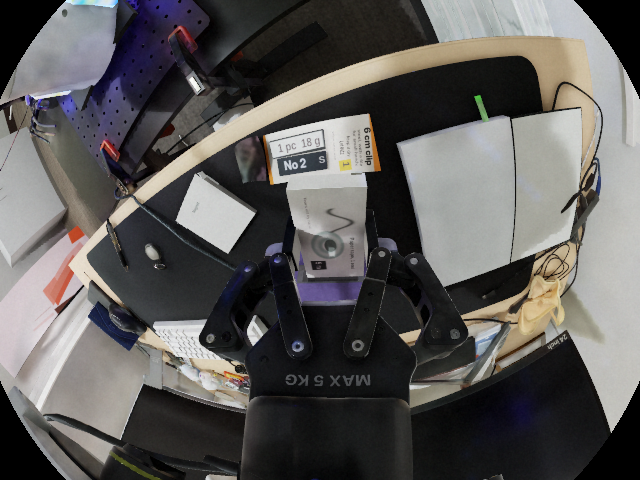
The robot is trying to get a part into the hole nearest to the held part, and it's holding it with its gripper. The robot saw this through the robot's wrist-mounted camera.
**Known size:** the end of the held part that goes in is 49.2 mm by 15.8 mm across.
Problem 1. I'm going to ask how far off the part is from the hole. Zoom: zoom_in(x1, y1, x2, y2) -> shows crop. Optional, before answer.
zoom_in(240, 150, 420, 330)
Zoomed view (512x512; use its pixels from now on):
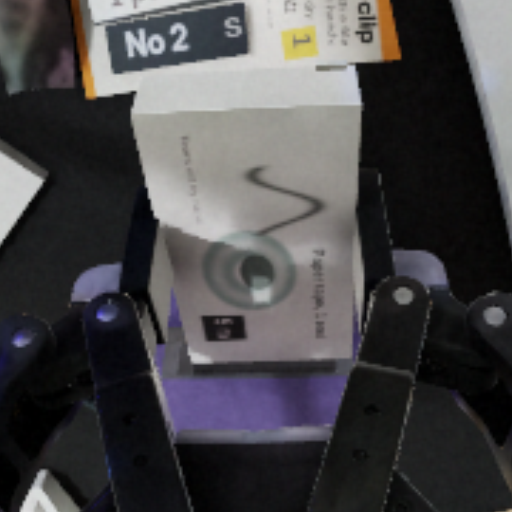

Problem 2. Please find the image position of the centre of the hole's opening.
(257, 350)

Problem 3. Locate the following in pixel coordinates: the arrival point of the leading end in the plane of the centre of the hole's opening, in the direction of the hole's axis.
(272, 353)

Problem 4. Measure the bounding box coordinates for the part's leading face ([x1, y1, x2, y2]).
[192, 317, 351, 364]

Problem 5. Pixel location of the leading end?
(271, 341)

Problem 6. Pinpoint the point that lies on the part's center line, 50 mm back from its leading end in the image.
(261, 227)

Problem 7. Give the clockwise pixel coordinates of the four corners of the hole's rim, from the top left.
(182, 330), (335, 326), (337, 371), (177, 374)

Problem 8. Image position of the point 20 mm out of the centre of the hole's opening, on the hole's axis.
(251, 313)

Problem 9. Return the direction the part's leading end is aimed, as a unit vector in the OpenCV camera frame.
[0.10, 0.68, 0.73]

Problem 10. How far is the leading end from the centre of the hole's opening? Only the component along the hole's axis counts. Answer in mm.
7.1 mm

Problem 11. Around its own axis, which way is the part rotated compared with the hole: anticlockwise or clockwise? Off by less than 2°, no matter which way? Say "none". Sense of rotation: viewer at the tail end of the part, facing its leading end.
none

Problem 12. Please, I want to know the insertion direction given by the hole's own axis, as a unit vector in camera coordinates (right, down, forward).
[0.11, 0.66, 0.74]

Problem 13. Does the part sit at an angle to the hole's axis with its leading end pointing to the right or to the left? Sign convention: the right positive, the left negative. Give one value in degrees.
-1

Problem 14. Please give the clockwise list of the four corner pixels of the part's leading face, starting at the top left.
(195, 323), (348, 317), (351, 358), (192, 364)
